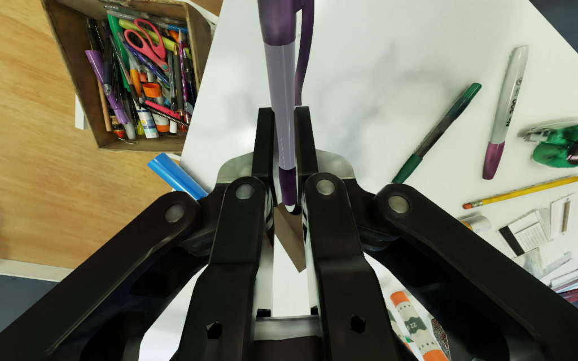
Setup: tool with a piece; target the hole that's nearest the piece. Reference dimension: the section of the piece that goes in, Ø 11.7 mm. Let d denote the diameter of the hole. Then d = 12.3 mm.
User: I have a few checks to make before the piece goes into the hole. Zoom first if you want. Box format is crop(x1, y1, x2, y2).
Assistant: crop(240, 160, 340, 260)
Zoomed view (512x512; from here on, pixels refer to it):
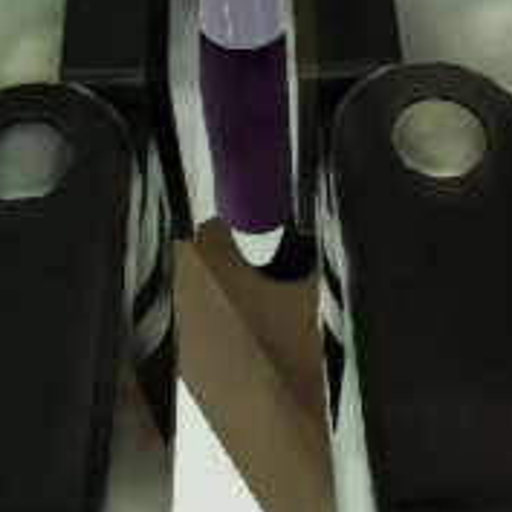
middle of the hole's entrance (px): (283, 246)
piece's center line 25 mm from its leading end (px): (253, 161)
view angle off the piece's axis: 29.2°
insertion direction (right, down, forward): [-0.12, 0.63, 0.77]
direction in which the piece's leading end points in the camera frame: [0.04, 0.62, 0.79]
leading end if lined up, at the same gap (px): (286, 236)
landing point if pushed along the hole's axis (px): (256, 263)
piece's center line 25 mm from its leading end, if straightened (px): (283, 158)

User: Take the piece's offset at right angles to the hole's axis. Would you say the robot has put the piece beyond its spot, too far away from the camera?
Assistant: No

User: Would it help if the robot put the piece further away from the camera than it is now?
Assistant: Yes

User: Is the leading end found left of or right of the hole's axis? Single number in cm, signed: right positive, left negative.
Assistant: -0.33

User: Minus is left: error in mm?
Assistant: -3.3 mm

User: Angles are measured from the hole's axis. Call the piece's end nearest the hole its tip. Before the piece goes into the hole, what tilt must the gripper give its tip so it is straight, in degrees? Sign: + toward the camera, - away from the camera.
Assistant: +3.4°

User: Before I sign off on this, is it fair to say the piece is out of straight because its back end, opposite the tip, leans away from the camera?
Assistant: No

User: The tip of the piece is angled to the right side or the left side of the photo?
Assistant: It is angled to the right side.

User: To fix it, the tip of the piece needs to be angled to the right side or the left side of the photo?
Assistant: It needs to be angled to the left side.
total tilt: 9.3°
